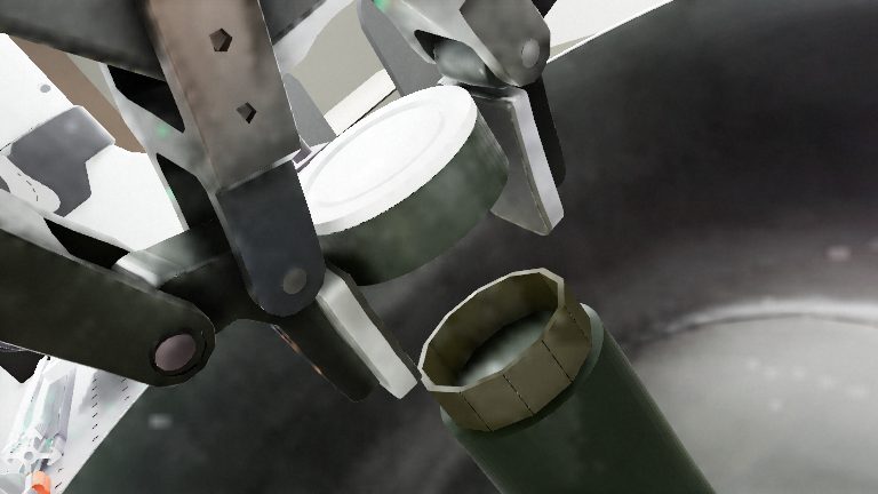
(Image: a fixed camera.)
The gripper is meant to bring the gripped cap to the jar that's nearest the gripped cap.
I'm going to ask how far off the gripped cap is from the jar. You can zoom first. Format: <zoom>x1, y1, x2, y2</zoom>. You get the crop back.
<zoom>340, 70, 720, 450</zoom>
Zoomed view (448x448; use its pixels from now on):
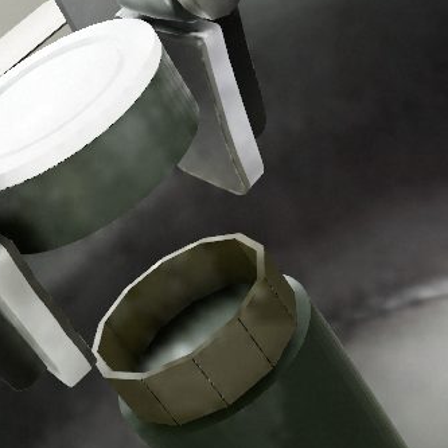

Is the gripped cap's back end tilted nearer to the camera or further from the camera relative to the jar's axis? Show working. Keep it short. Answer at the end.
Bottom at (90, 166)
10 mm back along its center line: (56, 119)
If it were straight, that would be at (54, 118)
The difference has a component of 1.8 px nearer to the camera
At about 1.33 px/mm, that's 1.8 / 1.33 = 1.4 mm
Its back end leans asin(1.4 / 10) = 8° that way, so its bottom points further from the camera
Answer: Nearer

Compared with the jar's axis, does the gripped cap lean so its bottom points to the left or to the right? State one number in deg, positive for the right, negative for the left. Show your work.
Bottom at (90, 166)
10 mm back along its center line: (56, 119)
If it were straight, that would be at (54, 118)
The difference has a component of 1.4 px to the right
At about 6.34 px/mm, that's 1.4 / 6.34 = 0.2 mm
Its back end leans asin(0.2 / 10) = 1° that way, so its bottom points to the left
Answer: -1
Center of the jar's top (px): (174, 301)
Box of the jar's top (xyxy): [91, 232, 264, 379]
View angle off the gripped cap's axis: 66°
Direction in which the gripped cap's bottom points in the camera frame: [0.52, 0.72, 0.47]
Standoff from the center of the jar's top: 28.8 mm
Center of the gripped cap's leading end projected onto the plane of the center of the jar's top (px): (185, 292)
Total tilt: 8°
